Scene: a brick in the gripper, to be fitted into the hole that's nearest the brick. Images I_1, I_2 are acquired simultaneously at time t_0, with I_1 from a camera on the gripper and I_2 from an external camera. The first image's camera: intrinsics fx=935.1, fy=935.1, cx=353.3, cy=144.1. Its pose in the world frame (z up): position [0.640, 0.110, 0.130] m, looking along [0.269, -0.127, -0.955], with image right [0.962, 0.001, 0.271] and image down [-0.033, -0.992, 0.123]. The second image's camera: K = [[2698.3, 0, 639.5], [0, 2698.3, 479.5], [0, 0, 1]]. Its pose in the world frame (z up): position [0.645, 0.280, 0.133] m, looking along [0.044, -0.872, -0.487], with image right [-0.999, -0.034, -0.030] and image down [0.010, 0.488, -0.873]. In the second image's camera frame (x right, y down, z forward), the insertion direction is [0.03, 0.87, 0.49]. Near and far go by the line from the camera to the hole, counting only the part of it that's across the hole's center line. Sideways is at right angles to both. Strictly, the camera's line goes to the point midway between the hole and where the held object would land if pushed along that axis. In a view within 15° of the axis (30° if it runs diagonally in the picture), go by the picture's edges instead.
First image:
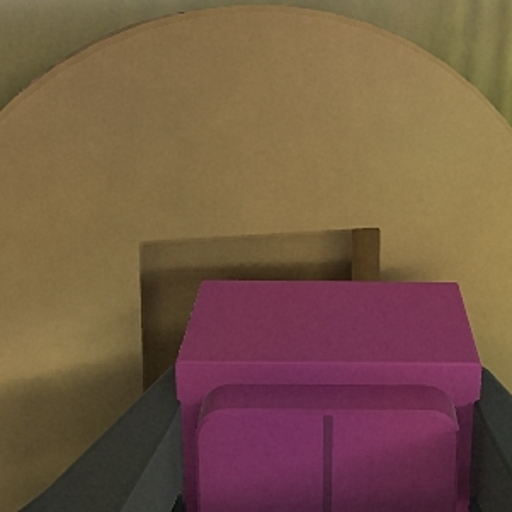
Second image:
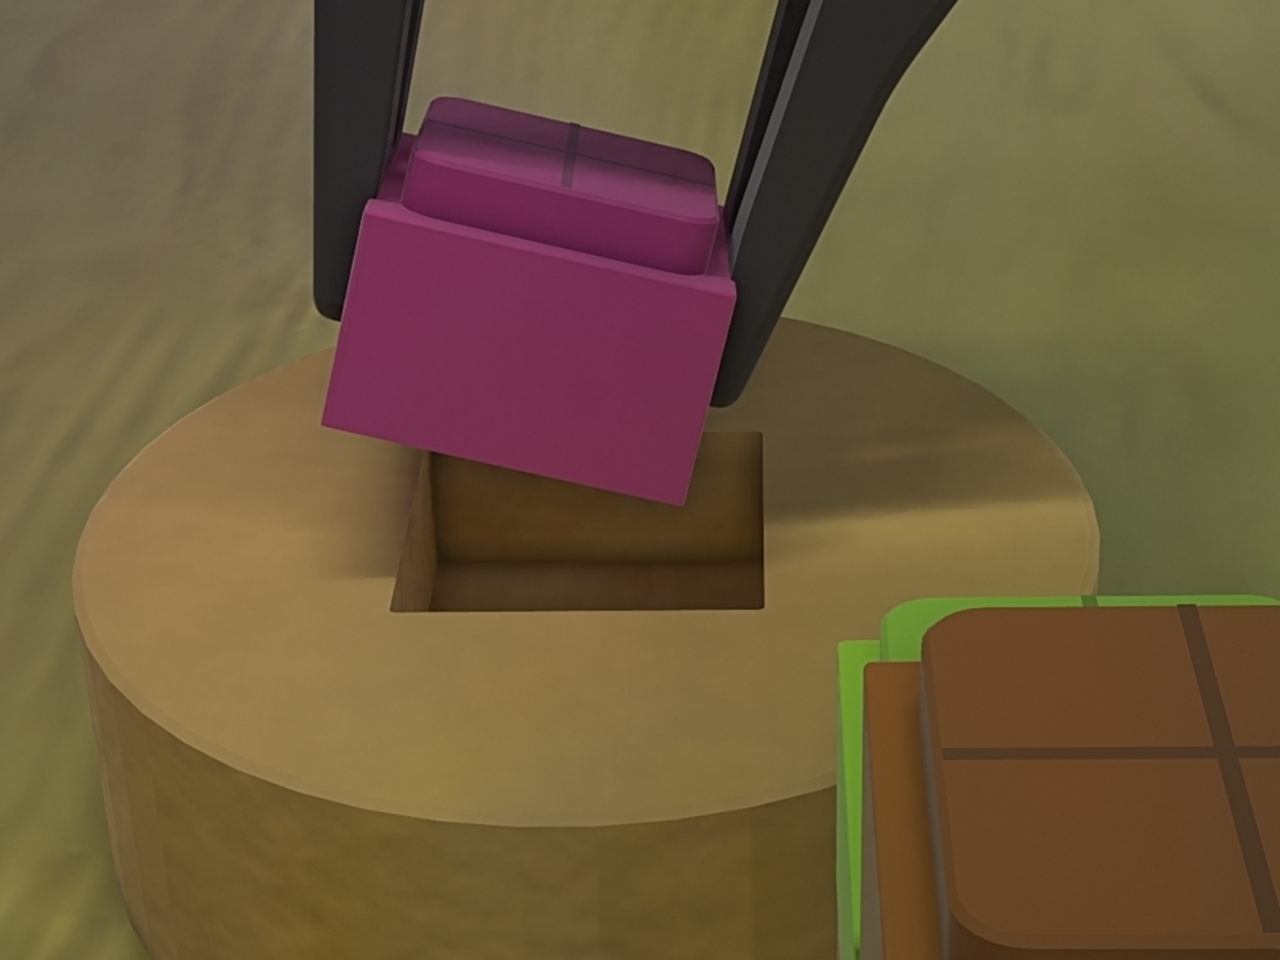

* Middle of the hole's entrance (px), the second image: [585, 517]
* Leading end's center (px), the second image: [512, 409]
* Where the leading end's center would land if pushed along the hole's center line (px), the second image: [517, 501]
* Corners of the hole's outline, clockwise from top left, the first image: [138, 241], [380, 227], [379, 450], [145, 480]

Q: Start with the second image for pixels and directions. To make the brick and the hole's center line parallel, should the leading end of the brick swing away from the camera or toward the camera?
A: Away

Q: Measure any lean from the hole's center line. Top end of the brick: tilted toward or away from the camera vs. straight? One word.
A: away

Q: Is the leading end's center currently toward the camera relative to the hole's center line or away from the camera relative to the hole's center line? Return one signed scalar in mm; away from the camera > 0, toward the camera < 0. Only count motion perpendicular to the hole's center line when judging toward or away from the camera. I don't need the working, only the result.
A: 3.6
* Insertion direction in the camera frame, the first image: [-0.27, -0.12, 0.95]
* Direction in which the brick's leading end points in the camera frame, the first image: [-0.02, -0.30, 0.95]
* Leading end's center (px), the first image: [329, 394]
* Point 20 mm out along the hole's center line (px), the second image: [576, 320]
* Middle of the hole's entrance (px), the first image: [265, 351]

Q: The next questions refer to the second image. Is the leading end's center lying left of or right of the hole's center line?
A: Left

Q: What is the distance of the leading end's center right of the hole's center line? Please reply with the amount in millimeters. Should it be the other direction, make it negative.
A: -6.2

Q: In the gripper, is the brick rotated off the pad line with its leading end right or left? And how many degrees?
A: 0°

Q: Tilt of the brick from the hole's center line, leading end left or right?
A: Left
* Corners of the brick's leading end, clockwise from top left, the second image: [358, 322], [681, 394], [683, 506], [319, 425]
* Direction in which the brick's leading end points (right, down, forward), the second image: [-0.23, 0.92, 0.32]
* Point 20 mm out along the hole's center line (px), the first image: [296, 409]
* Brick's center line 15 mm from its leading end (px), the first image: [328, 468]

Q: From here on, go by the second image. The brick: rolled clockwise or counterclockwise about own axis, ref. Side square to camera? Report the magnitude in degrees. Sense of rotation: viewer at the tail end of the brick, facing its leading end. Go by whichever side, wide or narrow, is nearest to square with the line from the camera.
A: Counterclockwise, 1°

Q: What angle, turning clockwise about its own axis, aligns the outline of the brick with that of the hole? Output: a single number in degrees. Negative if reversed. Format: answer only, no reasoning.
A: 1
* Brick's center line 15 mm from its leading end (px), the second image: [547, 253]
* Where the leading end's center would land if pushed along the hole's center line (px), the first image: [311, 368]

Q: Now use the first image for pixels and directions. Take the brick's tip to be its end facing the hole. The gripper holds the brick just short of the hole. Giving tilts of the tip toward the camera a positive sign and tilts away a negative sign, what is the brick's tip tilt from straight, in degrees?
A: +2°
